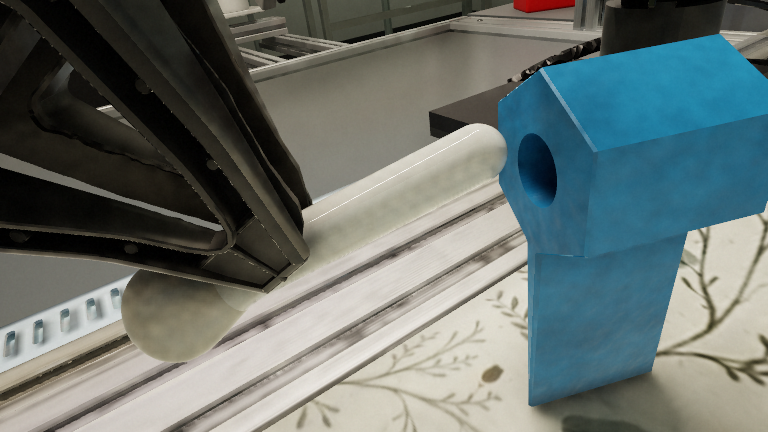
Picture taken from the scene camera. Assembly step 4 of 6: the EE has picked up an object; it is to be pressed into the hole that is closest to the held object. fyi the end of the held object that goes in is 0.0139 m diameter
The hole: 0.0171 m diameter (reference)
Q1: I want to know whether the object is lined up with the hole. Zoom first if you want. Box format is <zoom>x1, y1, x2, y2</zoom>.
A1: <zoom>280, 0, 580, 300</zoom>
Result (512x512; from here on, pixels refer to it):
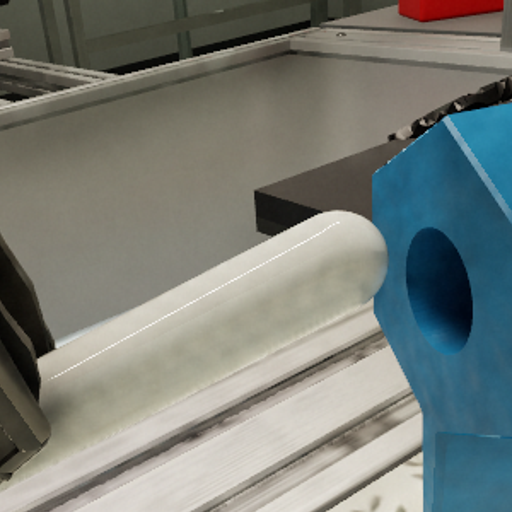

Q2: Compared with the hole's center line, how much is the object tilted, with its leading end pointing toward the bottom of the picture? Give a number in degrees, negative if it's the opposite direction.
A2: -15

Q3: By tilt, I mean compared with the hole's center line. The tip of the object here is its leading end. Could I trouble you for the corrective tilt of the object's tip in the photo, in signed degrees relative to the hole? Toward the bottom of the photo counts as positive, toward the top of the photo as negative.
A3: +15°

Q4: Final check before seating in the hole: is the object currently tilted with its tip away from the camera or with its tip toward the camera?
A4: It is tilted with its tip 17° toward the camera.

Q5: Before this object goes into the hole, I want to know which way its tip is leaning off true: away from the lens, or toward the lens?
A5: Toward the lens
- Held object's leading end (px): (383, 237)
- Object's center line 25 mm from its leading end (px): (211, 326)
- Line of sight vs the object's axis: 82°
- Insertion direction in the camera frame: [0.97, -0.22, 0.13]
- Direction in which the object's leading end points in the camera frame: [0.88, -0.45, -0.17]
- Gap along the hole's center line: 0.64 cm
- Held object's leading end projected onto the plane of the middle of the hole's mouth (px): (428, 228)
